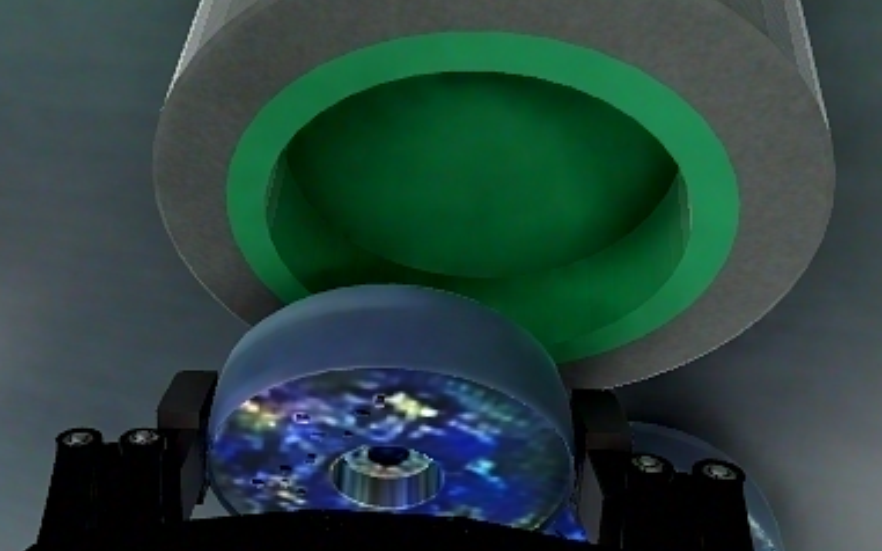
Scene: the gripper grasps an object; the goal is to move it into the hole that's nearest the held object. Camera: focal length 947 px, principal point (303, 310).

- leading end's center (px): (389, 391)
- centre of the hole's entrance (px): (468, 234)
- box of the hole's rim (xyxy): [265, 71, 690, 350]
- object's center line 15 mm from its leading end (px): (387, 457)
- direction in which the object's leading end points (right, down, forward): [0.08, -0.73, 0.68]
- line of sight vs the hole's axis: 49°
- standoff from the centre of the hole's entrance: 9.3 mm
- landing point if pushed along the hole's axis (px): (394, 351)
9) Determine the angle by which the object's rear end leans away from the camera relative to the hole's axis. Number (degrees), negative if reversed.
-7
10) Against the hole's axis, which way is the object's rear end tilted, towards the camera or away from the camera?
towards
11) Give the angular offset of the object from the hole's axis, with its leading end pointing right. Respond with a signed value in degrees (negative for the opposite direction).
-5
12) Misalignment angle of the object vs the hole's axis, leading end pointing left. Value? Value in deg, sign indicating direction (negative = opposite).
5
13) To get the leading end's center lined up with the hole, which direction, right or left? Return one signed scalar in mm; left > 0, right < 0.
-10.8
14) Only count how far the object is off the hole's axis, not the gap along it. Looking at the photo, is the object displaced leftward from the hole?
Yes
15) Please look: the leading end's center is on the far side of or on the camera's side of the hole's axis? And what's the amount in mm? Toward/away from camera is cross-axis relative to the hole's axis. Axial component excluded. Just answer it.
36.7 mm to the far side
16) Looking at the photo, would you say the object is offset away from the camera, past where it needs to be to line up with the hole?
Yes
